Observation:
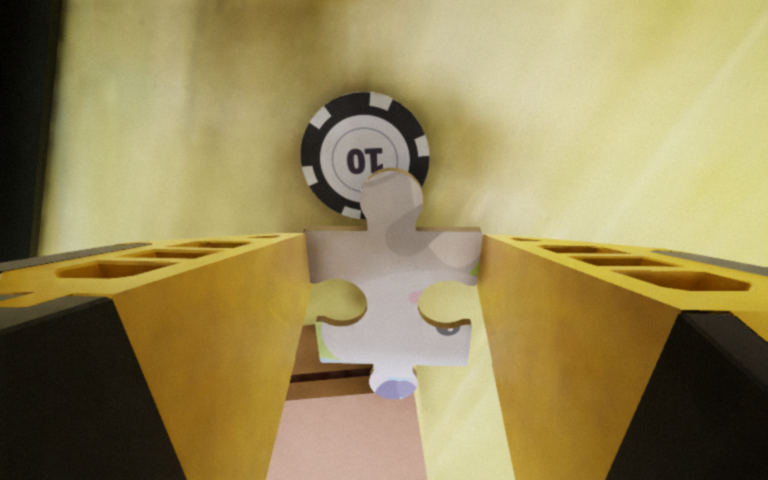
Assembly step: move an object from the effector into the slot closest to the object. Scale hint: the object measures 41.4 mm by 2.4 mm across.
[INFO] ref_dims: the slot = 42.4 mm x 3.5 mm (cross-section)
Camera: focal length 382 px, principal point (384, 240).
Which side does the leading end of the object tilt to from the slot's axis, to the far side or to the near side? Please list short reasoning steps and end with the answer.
Leading end at (393, 396)
50 mm back along its center line: (392, 251)
If it were straight, that would be at (366, 253)
The difference has a component of 3.5 px to the near side
At about 2.12 px/mm, that's 3.5 / 2.12 = 1.7 mm
Its tail end leans asin(1.7 / 50) = 2° that way, so its leading end points to the far side
Final answer: far side
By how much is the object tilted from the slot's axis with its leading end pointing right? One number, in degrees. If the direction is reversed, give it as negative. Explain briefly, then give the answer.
Leading end at (393, 396)
50 mm back along its center line: (392, 251)
If it were straight, that would be at (366, 253)
The difference has a component of 24.3 px right
At about 4.12 px/mm, that's 24.3 / 4.12 = 5.9 mm
Its tail end leans asin(5.9 / 50) = 7° that way, so its leading end points left
Final answer: -7
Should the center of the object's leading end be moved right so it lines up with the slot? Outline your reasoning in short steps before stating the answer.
Leading end at (393, 396), slot at (323, 375)
Gap along the axis ≈ 1.8 mm
Pushed straight in, it lands at (394, 400)
Its miss has a component of 62.9 px right
Scale that way ≈ 3.17 px/mm
Offset = 62.9 / 3.17 = 19.8 mm
Final answer: no
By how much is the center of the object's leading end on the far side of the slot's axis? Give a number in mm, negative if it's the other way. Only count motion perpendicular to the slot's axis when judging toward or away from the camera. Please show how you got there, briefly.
Leading end at (393, 396), slot at (323, 375)
Gap along the axis ≈ 1.8 mm
Pushed straight in, it lands at (394, 400)
Its miss has a component of 44.1 px to the near side
Scale that way ≈ 2.44 px/mm
Offset = 44.1 / 2.44 = 18.1 mm
Final answer: -18.1
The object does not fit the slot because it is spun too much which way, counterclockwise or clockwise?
clockwise
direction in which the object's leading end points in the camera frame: [0.02, 0.88, 0.47]
